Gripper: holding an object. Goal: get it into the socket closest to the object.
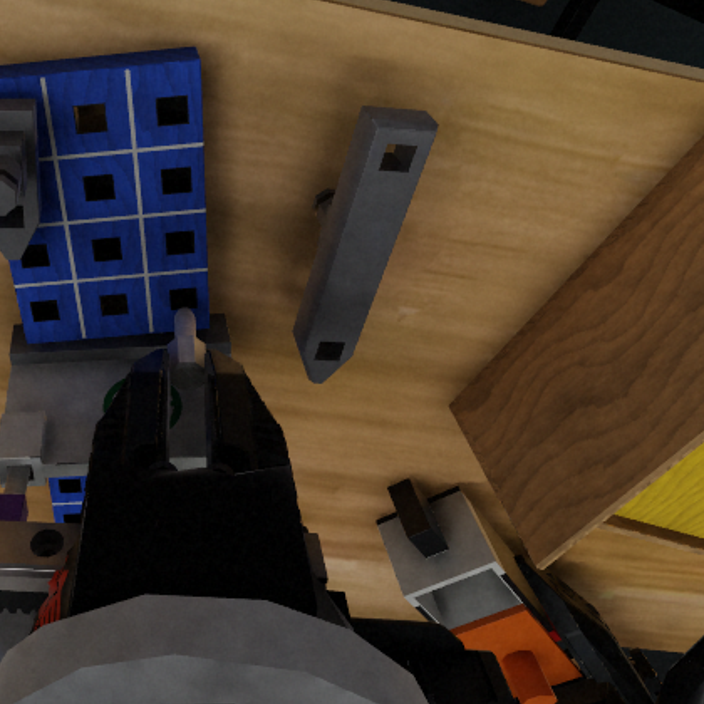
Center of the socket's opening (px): (183, 298)
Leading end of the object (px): (184, 311)
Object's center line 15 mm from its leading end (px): (186, 347)
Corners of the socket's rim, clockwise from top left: (170, 290), (195, 288), (196, 307), (171, 309)
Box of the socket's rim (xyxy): [170, 288, 196, 309]
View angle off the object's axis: 43 deg
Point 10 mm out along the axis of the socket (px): (187, 321)
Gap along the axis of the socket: 3.0 mm
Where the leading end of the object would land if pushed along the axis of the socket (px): (183, 304)

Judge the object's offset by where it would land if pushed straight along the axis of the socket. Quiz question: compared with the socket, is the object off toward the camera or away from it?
Away from it
